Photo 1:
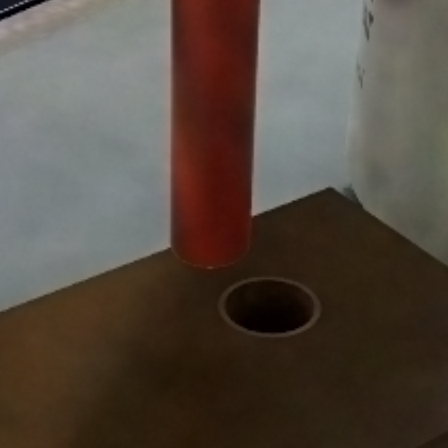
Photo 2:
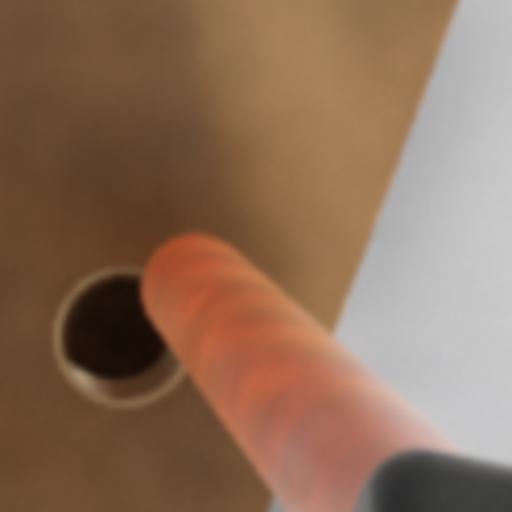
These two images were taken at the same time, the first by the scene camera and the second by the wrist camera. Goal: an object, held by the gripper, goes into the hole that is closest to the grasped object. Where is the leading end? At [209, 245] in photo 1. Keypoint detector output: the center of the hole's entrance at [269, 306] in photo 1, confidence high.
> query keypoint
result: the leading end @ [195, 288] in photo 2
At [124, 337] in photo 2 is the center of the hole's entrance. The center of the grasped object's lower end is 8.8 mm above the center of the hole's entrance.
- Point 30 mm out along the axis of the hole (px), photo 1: [282, 65]
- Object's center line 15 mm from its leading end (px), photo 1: [212, 125]
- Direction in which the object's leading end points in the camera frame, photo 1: [-0.06, 0.85, 0.52]
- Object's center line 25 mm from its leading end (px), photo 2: [224, 320]
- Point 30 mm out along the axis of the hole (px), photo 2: [155, 390]
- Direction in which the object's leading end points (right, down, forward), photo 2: [-0.17, -0.17, 0.97]
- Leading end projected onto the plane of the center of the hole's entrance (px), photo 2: [185, 276]
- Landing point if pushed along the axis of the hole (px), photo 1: [207, 312]

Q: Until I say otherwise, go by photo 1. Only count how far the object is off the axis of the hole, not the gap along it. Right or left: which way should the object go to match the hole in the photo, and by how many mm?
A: Right, 7 mm

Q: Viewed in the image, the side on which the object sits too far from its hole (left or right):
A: Left

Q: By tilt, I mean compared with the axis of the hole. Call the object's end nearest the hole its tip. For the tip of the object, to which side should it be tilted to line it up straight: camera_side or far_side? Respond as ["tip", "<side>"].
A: ["tip", "camera_side"]

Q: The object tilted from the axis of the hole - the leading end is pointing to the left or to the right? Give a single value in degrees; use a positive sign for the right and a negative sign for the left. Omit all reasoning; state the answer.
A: 0

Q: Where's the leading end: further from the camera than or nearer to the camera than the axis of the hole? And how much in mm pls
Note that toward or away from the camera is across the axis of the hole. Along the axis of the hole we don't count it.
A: 2 mm nearer

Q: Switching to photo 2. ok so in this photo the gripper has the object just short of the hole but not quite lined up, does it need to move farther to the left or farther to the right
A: farther to the left

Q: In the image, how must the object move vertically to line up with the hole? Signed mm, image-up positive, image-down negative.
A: -5 mm

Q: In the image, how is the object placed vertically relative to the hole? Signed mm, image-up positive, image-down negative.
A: +5 mm
